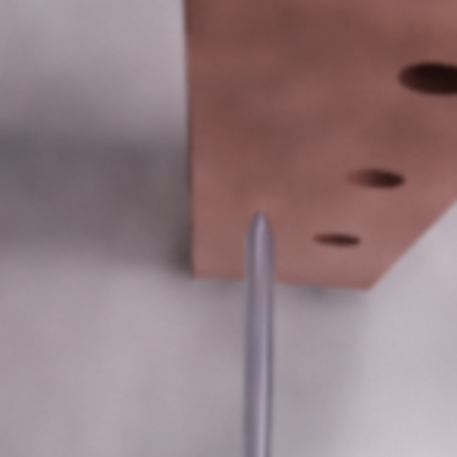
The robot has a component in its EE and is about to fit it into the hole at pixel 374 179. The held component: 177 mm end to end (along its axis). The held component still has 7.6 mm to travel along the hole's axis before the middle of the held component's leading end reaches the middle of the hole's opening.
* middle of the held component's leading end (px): [260, 213]
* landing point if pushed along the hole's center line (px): [260, 170]
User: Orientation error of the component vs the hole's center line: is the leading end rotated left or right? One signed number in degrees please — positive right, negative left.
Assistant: -1
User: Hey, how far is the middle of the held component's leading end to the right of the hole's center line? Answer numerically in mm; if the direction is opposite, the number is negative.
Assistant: -18
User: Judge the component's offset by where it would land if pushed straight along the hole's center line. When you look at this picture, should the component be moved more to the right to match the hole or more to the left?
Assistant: right
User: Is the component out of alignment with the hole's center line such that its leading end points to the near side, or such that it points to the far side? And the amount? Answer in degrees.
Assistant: near side, 1 degree
